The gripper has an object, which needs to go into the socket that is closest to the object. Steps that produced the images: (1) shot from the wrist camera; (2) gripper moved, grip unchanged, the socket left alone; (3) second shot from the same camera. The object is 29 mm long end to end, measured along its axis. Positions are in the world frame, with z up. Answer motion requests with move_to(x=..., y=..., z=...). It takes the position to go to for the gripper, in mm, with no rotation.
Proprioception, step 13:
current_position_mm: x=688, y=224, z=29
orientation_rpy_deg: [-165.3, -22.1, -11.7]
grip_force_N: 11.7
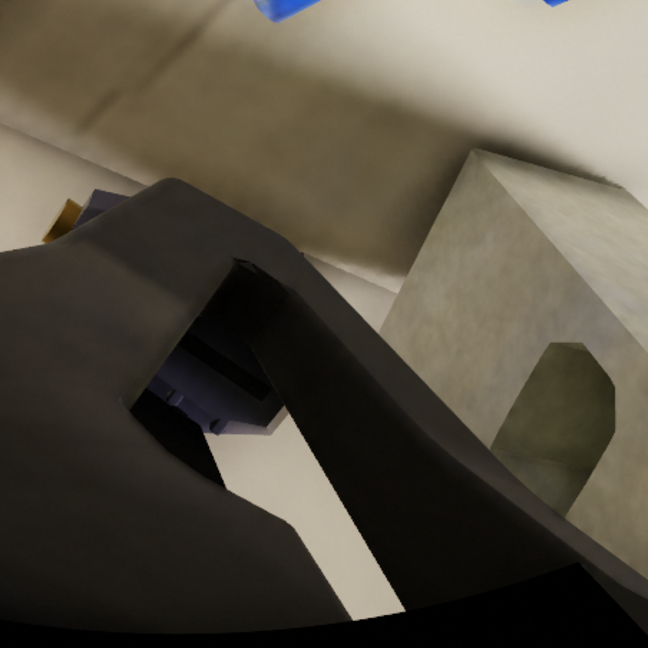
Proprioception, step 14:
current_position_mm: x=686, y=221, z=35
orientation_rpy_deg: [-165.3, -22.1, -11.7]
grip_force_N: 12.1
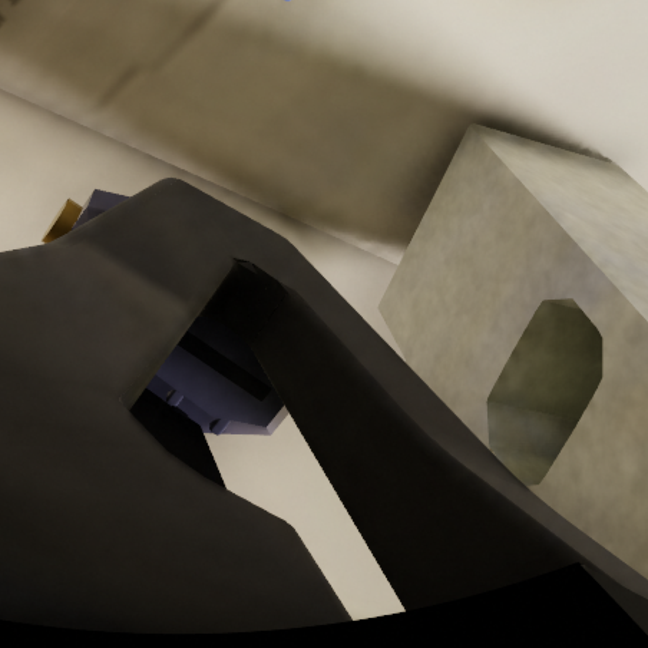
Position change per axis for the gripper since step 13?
x=-2, y=-3, z=6

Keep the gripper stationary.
move_to(x=686, y=221, z=35)

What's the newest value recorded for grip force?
12.1 N
